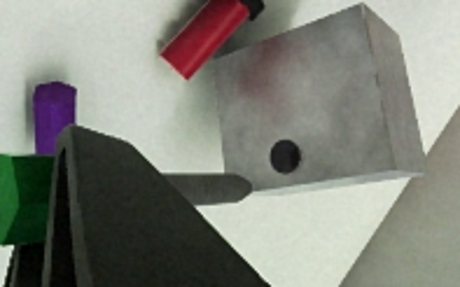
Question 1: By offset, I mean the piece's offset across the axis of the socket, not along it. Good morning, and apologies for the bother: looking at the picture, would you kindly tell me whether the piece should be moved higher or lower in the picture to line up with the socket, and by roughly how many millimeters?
Higher, by 10.0 mm
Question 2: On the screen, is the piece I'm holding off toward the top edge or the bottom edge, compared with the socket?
bottom
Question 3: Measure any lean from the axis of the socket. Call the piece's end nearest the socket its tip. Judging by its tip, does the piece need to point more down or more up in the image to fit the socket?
down
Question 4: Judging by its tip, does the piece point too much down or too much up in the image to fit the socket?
up
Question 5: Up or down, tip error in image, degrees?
Up 2°
